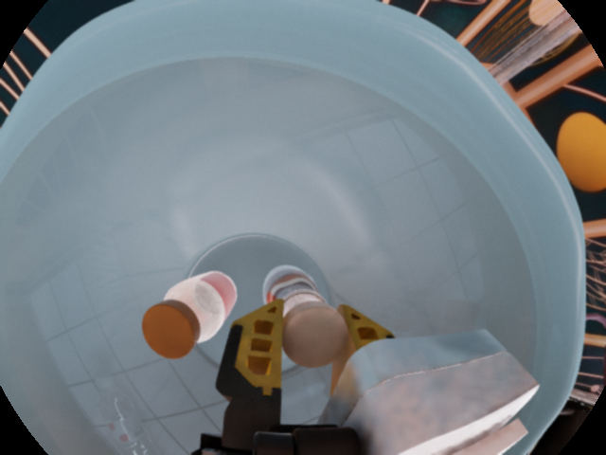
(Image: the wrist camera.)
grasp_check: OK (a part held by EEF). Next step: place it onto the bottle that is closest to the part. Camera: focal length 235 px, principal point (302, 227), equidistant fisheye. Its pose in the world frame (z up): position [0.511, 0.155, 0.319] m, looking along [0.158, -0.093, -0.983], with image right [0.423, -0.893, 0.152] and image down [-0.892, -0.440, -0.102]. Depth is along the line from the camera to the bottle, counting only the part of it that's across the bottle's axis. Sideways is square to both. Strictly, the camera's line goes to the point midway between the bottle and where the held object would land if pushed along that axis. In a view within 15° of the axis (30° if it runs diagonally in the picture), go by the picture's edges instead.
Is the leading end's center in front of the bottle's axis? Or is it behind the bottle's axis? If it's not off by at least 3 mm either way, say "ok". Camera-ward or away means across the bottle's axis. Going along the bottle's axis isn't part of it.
ok

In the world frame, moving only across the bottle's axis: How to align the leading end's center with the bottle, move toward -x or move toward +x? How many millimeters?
0.2 mm -x

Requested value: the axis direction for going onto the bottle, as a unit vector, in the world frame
[0.00, 0.00, -1.00]

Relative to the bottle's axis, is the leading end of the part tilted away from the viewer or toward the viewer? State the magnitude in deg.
0 deg

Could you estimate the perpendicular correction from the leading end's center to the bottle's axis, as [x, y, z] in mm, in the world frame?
[-0.2, -0.1, 0.0]

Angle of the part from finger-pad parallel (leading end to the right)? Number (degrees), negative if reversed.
1

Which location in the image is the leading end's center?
(311, 331)

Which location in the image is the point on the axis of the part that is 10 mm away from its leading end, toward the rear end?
(314, 337)

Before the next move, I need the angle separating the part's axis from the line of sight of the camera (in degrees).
22

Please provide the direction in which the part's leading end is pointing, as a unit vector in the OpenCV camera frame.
[-0.13, 0.09, 0.99]

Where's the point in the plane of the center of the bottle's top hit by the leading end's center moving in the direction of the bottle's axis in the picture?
(306, 322)
